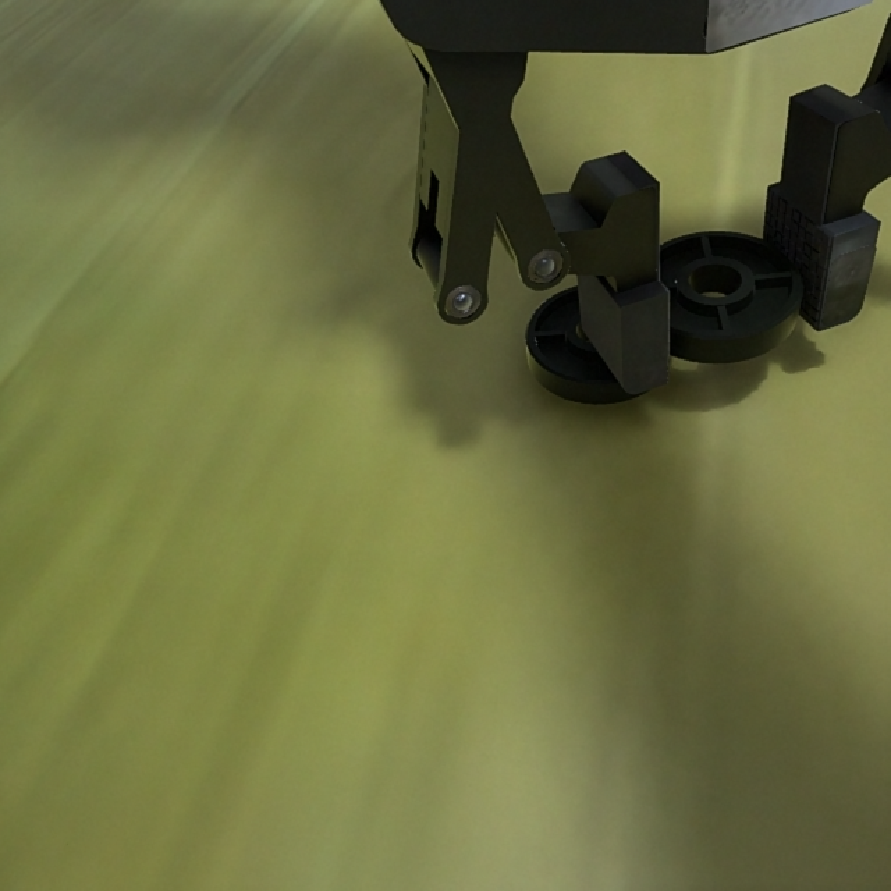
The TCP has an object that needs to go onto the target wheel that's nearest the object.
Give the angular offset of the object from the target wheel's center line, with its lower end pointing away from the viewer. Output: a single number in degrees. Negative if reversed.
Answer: 1

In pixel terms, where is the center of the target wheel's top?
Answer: (599, 328)

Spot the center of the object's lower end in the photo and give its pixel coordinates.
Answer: (711, 308)

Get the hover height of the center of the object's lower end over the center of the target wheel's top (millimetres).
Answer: 5.9

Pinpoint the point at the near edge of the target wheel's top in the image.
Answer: (592, 382)

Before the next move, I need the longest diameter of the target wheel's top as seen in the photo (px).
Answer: 152

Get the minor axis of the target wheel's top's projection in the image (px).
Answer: 102

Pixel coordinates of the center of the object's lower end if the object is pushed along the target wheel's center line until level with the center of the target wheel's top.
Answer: (708, 334)

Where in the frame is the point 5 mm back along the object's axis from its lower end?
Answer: (714, 285)

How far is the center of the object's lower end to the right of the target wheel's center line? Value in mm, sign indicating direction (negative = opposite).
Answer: 18.8

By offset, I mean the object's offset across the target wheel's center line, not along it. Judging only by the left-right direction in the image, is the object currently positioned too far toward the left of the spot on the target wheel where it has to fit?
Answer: No

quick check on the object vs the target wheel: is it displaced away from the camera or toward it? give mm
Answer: toward the camera, 0.9 mm

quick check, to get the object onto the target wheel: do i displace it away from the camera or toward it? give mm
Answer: away from the camera, 0.9 mm
